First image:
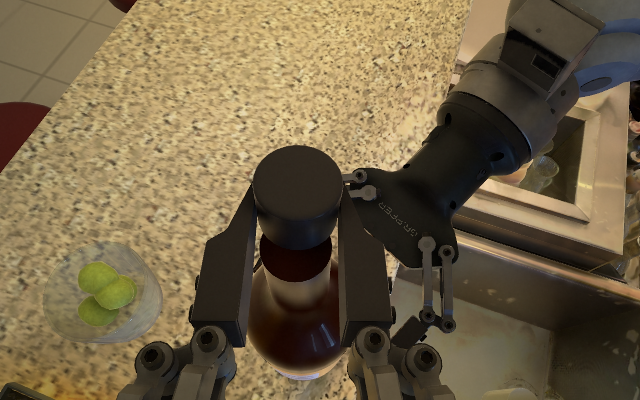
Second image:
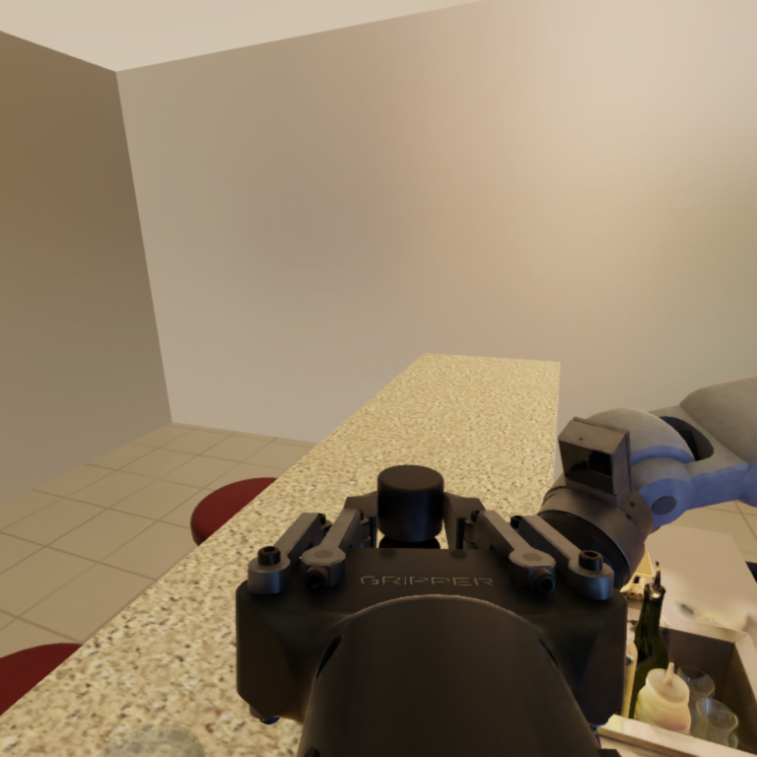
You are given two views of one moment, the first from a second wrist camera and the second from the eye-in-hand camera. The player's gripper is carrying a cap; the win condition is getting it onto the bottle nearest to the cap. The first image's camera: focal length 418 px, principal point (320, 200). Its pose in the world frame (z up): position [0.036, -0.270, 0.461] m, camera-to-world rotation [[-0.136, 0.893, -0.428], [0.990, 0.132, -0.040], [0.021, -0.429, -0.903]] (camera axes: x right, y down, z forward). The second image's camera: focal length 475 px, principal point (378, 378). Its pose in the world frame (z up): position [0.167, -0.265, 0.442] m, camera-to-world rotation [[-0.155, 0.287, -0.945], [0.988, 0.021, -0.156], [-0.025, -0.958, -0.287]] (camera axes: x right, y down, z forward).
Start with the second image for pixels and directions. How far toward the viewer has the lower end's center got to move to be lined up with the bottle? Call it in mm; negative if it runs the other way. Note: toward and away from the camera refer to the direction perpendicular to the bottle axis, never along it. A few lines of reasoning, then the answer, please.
The second image: lower end at (409, 524), bottle at (409, 545)
The first image: lower end at (297, 213), bottle at (295, 245)
Let g be the gap along the axis, d the offset away from the second image's camera, and s the offset to the right in the second image
s ≈ 0.1 mm
In the second image it looks 9.6 mm out along the axis: 0.81 g + 0.59 d = 9.6
In the first image it looks 12.3 mm out along the axis: 0.33 g + 0.93 d - 0.14 s = 12.3
Solving: g = 3.0 mm, d = 12.2 mm
Answer: 12.2
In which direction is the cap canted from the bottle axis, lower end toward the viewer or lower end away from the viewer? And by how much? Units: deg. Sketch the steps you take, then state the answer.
If it were straight, the cap would be seen about 56° from end-on
It's seen about 61° from end-on
Its top leans 61 - 56 = 5° away from the viewer, so its lower end points toward the viewer
Answer: toward, 5°
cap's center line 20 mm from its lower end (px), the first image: (298, 185)
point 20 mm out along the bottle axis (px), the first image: (293, 226)
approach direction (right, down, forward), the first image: [-0.02, 0.43, 0.90]
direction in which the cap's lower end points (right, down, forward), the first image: [-0.05, 0.50, 0.86]
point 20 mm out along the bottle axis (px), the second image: (409, 506)
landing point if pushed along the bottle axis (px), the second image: (409, 529)
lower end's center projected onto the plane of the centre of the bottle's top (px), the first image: (298, 216)
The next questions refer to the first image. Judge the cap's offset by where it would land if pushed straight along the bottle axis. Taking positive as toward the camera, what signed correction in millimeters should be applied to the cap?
+12.0 mm
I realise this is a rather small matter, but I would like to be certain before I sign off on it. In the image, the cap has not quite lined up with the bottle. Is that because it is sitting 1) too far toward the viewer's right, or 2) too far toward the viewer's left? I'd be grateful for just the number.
1
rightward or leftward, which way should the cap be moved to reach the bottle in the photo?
leftward
